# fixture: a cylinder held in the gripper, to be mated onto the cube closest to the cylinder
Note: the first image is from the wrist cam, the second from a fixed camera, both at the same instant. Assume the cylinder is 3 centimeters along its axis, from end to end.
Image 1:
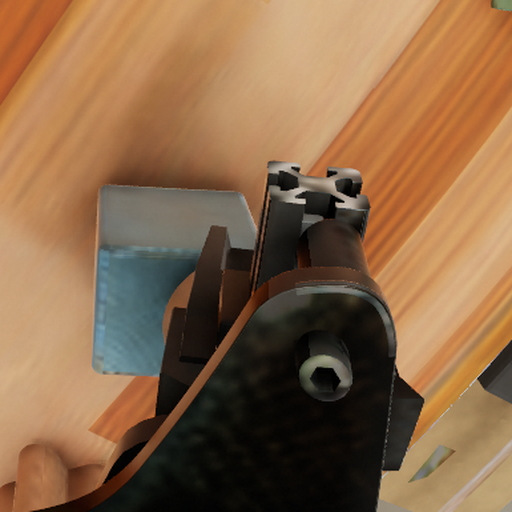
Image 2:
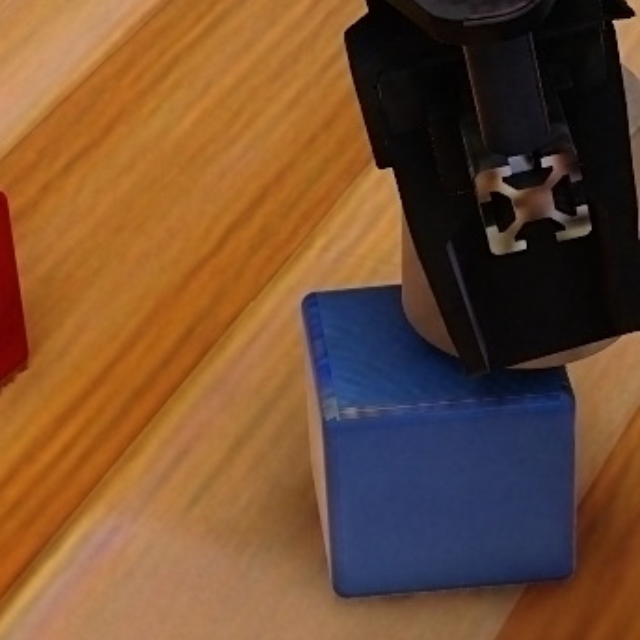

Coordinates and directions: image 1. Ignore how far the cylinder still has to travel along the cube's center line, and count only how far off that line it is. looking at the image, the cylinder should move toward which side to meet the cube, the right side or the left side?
the left side

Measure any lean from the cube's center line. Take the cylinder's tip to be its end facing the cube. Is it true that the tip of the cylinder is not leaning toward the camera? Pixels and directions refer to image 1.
No

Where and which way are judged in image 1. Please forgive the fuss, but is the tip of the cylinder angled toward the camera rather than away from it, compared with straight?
Yes
